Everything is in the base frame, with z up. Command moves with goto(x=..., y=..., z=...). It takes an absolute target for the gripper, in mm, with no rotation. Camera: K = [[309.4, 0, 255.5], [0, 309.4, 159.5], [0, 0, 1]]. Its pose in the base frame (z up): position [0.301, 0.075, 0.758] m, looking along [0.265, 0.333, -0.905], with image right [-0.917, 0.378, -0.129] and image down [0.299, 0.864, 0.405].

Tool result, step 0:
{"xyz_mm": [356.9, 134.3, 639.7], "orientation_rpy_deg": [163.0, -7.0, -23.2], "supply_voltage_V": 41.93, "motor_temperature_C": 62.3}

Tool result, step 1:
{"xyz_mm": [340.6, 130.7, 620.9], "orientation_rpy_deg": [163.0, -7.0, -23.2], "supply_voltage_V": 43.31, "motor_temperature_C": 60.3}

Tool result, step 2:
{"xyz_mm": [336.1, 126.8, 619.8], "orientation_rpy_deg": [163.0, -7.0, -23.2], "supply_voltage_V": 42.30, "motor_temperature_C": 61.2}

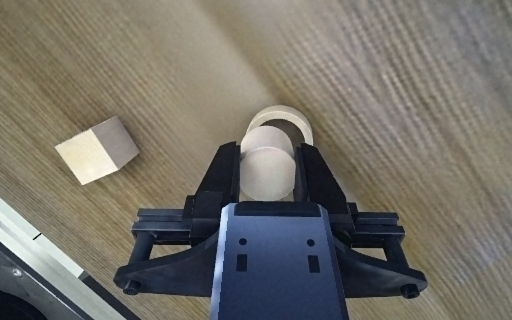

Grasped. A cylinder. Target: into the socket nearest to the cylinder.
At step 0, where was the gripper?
[356.9, 134.3, 639.7]
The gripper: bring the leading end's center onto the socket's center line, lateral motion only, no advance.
goto(x=331.7, y=131.5, z=619.8)
